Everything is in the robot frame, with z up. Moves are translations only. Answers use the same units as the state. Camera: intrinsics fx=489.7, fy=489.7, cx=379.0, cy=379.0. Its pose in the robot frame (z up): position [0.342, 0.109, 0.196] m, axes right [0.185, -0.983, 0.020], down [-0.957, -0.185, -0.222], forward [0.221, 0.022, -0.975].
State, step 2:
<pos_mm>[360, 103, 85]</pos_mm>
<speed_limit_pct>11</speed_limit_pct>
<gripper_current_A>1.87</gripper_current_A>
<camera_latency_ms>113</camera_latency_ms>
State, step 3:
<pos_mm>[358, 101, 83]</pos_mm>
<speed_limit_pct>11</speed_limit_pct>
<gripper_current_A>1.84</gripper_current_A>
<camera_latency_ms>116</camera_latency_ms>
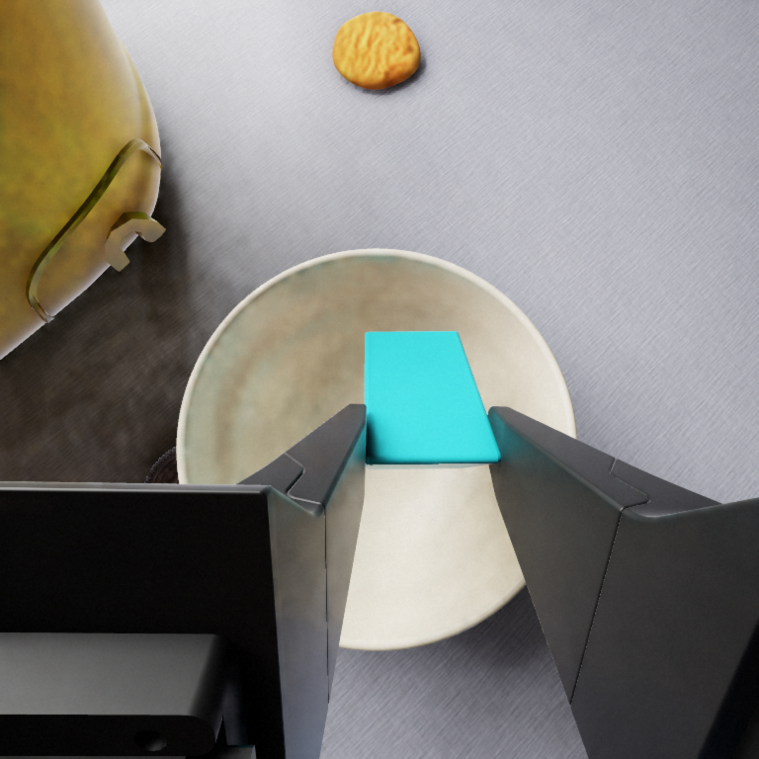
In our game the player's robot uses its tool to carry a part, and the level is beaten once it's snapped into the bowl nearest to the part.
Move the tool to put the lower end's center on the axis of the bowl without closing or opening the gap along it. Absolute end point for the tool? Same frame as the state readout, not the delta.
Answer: [347, 109, 83]
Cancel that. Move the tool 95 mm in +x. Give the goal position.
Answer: [453, 101, 83]
